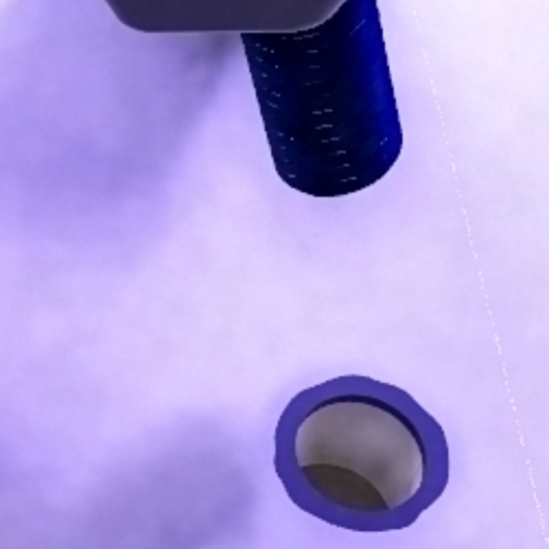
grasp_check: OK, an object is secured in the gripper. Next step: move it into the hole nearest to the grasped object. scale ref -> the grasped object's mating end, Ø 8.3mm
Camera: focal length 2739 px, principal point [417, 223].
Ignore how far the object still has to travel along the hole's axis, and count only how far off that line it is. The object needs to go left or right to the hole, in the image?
Right

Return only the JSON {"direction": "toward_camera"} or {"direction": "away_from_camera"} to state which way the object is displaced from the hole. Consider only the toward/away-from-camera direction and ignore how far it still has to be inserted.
{"direction": "away_from_camera"}

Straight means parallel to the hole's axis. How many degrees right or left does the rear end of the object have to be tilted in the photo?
22° right.

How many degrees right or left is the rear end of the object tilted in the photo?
22° left.
